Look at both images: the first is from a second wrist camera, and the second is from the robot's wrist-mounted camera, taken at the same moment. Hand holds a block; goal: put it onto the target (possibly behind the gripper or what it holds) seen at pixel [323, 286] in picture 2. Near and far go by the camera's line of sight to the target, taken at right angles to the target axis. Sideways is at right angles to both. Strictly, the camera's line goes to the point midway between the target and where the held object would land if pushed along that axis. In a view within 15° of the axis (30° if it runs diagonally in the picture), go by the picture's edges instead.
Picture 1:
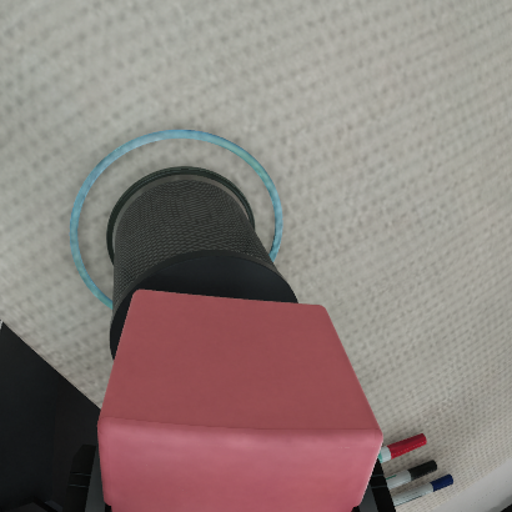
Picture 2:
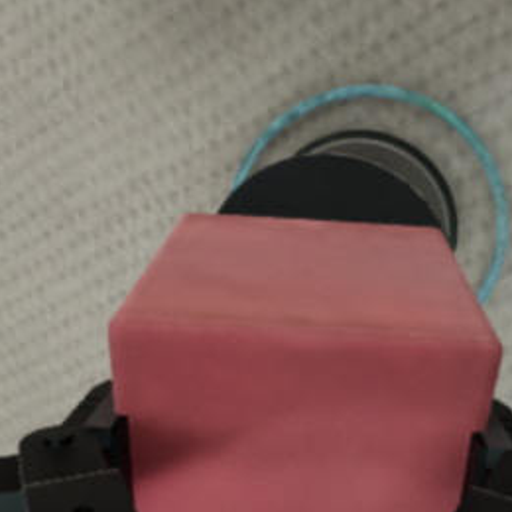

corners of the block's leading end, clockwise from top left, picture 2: [183, 204], [443, 227], [405, 445], [181, 427]
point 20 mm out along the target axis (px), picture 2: [312, 304]
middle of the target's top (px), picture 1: [208, 341]
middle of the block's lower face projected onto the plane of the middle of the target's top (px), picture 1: [211, 330]
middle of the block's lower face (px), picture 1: [225, 377]
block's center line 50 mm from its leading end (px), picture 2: [295, 435]
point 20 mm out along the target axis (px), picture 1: [217, 373]
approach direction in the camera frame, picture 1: [-0.27, -0.40, 0.88]
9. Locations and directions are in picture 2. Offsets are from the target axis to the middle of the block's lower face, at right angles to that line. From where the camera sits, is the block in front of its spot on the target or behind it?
behind
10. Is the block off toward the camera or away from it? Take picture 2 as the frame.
away
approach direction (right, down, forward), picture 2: [0.18, -0.28, 0.94]
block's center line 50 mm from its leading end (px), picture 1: [232, 478]
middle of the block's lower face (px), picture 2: [302, 333]
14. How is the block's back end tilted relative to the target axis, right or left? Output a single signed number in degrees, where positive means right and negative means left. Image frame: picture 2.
12
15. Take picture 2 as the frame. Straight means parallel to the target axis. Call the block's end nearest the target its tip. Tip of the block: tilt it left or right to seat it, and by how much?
Right by 12°
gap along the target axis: 29.1 mm
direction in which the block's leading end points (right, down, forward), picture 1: [-0.11, -0.30, 0.95]
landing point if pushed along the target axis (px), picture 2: [320, 303]
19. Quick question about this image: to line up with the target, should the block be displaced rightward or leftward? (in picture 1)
It should be displaced leftward.
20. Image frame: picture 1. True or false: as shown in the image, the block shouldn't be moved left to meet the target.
False
